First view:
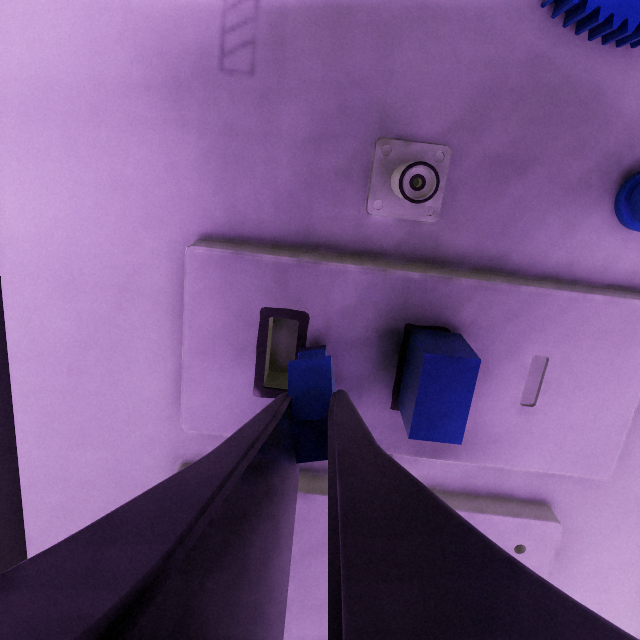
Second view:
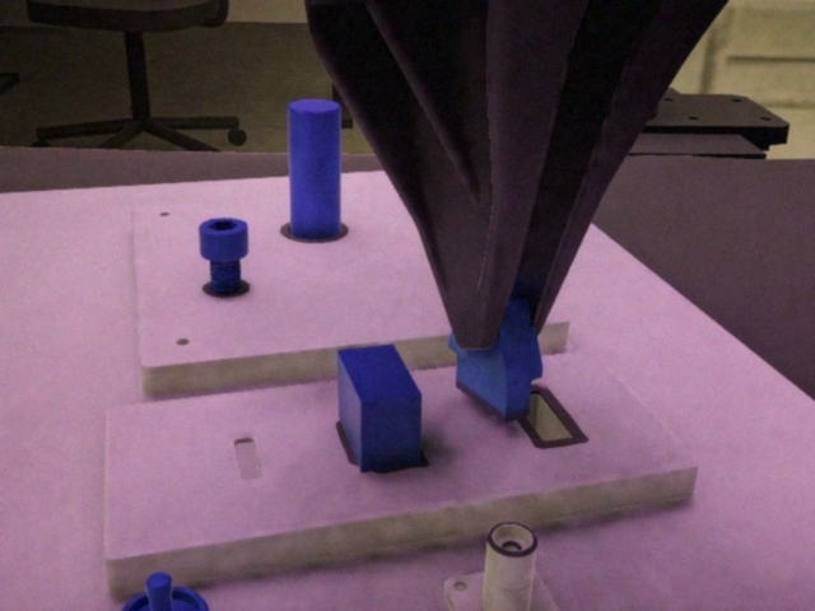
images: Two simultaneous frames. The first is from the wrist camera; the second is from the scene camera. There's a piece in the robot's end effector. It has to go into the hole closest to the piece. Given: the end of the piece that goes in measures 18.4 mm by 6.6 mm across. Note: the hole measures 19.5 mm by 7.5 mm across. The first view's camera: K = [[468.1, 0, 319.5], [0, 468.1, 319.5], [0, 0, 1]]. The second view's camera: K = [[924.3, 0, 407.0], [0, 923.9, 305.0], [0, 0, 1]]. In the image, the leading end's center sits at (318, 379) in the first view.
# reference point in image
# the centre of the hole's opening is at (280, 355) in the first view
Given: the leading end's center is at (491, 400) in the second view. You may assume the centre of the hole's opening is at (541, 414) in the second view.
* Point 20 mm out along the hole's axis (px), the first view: (270, 391)
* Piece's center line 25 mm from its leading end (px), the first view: (314, 438)
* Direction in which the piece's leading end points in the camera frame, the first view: [0.03, -0.34, 0.94]
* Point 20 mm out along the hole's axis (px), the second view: (550, 334)
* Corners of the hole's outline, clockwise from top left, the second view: (508, 393), (539, 390), (575, 437), (543, 441)
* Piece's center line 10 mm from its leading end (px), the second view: (494, 360)
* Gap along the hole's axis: 0.002 m
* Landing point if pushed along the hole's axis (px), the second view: (490, 409)
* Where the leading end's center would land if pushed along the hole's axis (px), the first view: (318, 376)
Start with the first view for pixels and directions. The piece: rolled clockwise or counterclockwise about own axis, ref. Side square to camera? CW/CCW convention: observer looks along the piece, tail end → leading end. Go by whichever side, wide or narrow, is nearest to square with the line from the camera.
Counterclockwise
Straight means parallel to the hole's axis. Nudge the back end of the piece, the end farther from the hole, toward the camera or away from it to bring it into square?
Toward the camera
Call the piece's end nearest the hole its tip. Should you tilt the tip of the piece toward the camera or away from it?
away
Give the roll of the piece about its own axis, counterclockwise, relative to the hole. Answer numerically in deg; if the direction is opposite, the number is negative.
16
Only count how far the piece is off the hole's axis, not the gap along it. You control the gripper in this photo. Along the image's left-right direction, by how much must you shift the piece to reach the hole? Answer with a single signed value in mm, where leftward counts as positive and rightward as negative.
+10 mm
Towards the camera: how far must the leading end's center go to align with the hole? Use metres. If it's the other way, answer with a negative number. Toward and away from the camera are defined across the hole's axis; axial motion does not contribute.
0.004
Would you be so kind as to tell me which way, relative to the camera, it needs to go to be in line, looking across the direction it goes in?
Toward the camera
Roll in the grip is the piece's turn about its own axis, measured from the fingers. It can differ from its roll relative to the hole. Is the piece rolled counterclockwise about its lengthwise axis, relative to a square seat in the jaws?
Yes
